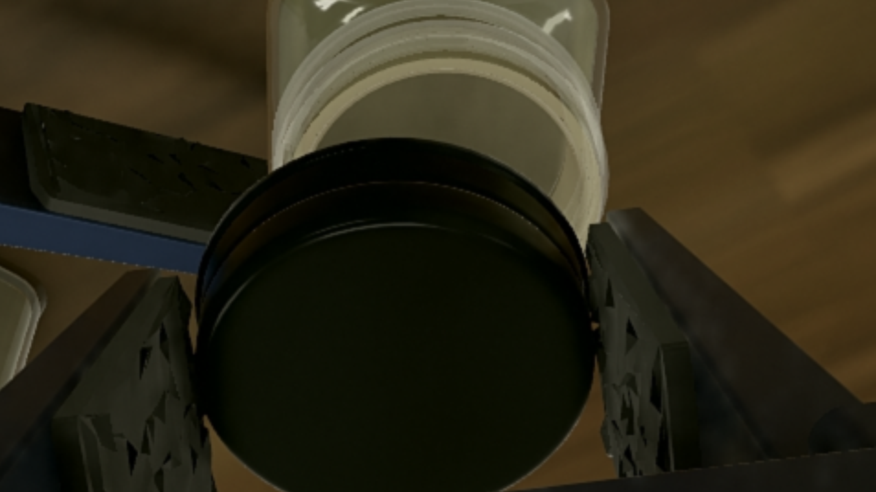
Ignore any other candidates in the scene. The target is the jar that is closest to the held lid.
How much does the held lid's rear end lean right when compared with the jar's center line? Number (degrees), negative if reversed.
-1
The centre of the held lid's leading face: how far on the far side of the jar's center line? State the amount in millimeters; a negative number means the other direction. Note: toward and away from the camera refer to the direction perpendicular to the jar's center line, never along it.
4.4
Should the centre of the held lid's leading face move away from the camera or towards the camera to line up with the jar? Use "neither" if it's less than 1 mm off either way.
towards
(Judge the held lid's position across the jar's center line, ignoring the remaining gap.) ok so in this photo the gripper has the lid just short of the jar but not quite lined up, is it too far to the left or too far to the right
too far to the left
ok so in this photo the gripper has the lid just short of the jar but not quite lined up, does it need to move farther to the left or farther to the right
farther to the right
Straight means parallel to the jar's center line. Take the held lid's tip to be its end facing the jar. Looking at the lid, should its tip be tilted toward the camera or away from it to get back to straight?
away
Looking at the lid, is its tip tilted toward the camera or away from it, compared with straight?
toward
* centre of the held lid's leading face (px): [393, 303]
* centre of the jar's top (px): [443, 206]
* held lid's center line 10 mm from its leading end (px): [395, 363]
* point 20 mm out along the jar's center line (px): [454, 300]
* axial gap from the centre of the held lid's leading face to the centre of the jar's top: 12.3 mm
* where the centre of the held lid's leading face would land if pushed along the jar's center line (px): [389, 246]
